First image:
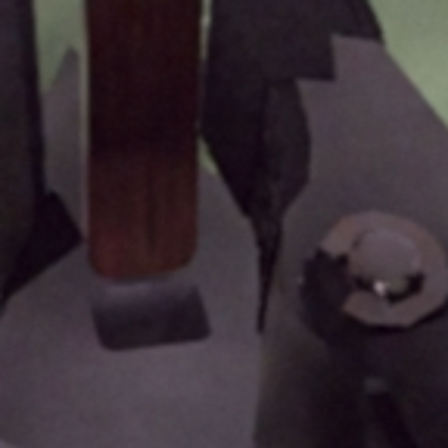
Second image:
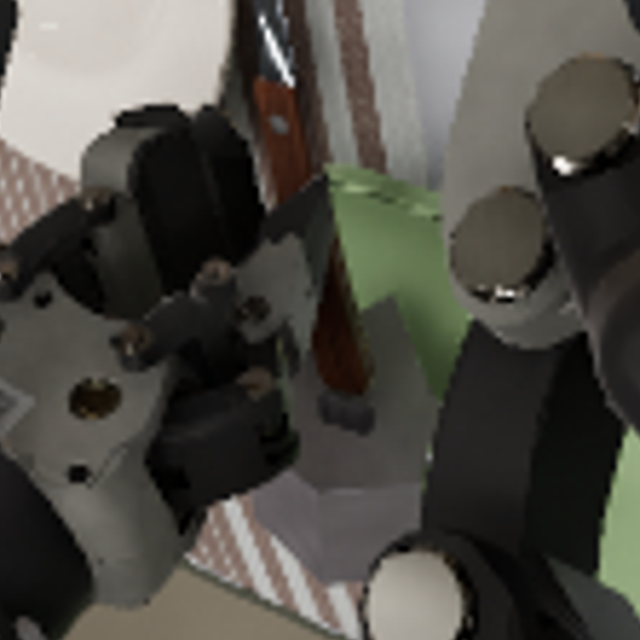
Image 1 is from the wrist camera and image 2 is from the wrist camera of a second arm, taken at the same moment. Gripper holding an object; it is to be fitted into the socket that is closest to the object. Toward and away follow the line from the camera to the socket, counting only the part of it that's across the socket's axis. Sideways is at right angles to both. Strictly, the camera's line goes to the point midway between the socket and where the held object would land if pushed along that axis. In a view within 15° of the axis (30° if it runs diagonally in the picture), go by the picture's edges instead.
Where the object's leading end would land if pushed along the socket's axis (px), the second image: (350, 395)
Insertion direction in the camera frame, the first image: [-0.23, 0.67, 0.71]
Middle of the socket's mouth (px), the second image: (345, 414)
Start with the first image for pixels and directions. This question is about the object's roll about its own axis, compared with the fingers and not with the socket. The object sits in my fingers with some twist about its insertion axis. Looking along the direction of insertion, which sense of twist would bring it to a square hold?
Clockwise
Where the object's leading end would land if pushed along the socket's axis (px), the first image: (132, 270)
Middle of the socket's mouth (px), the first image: (149, 314)
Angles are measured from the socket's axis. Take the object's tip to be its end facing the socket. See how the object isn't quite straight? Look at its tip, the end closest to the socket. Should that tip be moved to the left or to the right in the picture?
Left
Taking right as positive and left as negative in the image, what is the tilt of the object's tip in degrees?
13°
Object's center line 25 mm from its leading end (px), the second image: (332, 315)
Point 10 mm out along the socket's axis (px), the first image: (167, 279)
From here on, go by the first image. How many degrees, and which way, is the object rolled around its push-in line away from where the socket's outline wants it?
7° clockwise.
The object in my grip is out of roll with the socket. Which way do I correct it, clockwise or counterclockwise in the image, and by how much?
Counterclockwise, by 7°.
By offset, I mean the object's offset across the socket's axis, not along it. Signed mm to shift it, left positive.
-5.1 mm
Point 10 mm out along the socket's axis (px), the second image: (344, 391)
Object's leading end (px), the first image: (139, 254)
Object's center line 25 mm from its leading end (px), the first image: (140, 148)
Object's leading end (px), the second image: (350, 385)
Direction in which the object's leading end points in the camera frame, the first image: [0.01, 0.69, 0.72]
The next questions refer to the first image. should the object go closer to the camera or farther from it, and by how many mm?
closer to the camera, 5.7 mm
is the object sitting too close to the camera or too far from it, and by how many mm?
too far from the camera, 5.7 mm
